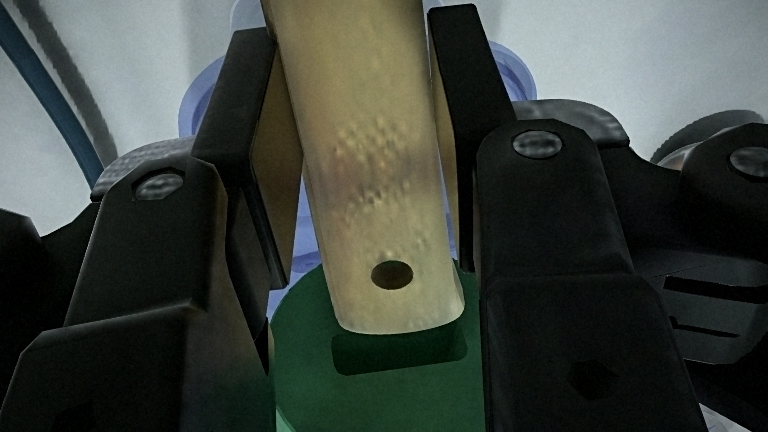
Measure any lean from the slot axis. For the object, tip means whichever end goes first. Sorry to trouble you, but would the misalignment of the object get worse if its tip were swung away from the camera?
No
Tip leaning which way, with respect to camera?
Toward the camera.
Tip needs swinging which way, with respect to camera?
Away from the camera.
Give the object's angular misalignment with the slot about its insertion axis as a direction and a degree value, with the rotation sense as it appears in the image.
clockwise 8 deg
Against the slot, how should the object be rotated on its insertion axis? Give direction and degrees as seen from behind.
Anticlockwise 8°
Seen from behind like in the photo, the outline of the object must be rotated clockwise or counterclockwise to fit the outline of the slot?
counterclockwise
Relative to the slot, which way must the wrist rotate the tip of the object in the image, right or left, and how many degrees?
Left, 12 degrees
